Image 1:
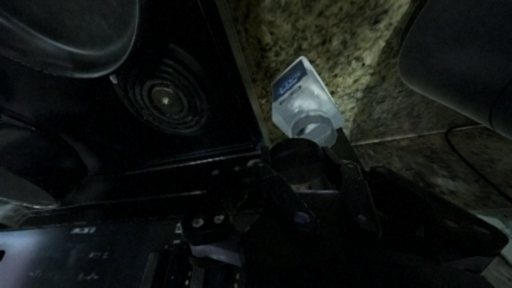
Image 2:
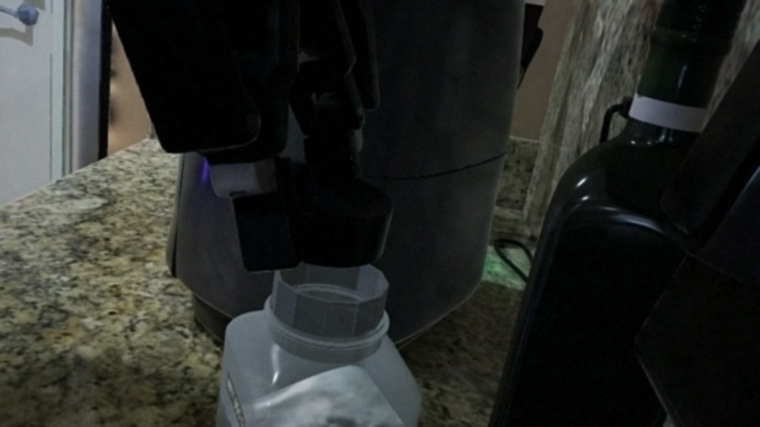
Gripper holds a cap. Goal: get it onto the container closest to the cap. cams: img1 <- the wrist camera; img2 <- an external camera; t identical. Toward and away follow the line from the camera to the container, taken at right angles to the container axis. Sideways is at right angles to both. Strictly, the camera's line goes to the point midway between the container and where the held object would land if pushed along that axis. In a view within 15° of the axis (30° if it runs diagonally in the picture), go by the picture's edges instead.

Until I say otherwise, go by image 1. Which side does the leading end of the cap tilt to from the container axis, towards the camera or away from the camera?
Towards
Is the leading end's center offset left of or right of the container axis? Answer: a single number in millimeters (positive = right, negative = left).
-24.9
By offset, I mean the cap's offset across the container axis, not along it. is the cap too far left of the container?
yes
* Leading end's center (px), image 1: [294, 156]
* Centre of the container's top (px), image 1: [314, 139]
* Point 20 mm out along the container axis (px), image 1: [318, 152]
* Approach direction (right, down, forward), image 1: [0.07, -0.68, 0.73]
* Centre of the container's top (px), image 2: [332, 275]
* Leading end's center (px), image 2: [312, 234]
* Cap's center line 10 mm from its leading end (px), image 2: [318, 210]
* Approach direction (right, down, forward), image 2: [-0.17, 0.93, 0.33]
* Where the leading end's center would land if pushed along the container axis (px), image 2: [303, 297]
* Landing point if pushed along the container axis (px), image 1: [291, 138]
